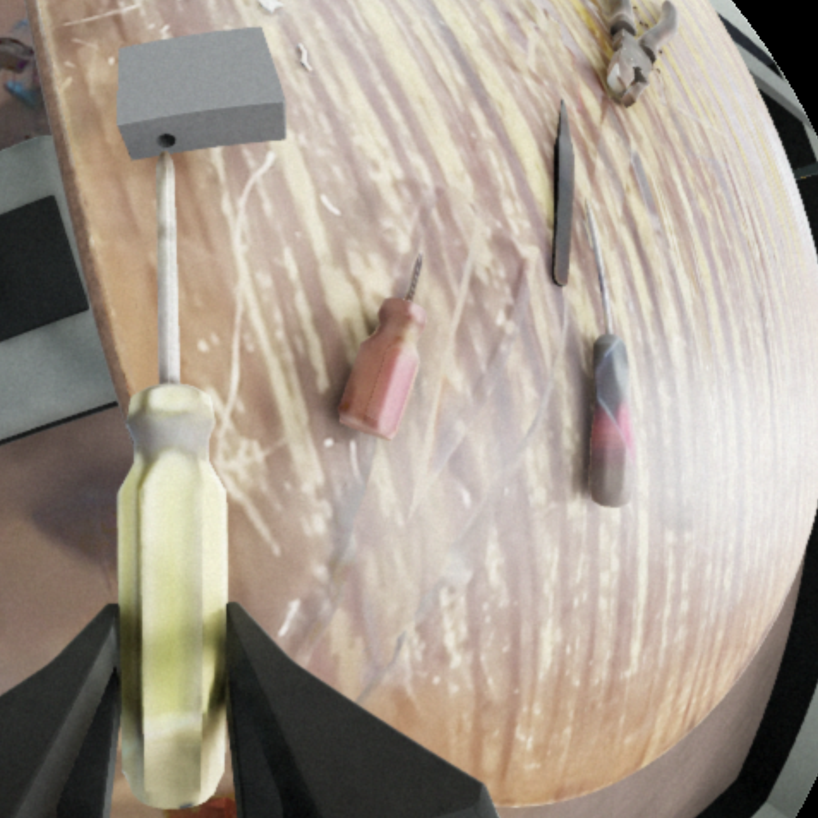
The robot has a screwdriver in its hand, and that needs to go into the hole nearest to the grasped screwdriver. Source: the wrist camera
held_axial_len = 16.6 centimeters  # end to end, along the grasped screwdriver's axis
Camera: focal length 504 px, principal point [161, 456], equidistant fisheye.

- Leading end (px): [164, 152]
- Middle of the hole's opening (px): [165, 140]
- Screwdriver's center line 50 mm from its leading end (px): [167, 310]
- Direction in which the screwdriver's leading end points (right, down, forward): [-0.01, -0.99, 0.12]
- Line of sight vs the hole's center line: 43 degrees
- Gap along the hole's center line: 7 mm
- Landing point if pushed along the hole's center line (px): [163, 136]
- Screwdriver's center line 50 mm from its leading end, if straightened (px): [173, 303]

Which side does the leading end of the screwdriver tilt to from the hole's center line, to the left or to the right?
Right

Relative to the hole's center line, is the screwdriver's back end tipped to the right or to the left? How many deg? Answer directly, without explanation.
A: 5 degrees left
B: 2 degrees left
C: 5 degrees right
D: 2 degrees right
B

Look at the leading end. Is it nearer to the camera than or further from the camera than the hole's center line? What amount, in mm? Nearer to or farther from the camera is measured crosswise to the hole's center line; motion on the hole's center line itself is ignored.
Nearer, 2 mm

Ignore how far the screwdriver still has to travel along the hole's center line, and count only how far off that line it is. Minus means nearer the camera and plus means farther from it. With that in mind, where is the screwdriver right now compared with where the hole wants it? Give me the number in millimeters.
-2 mm

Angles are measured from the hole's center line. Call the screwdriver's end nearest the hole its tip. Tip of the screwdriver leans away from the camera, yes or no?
No

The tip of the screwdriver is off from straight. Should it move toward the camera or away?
away
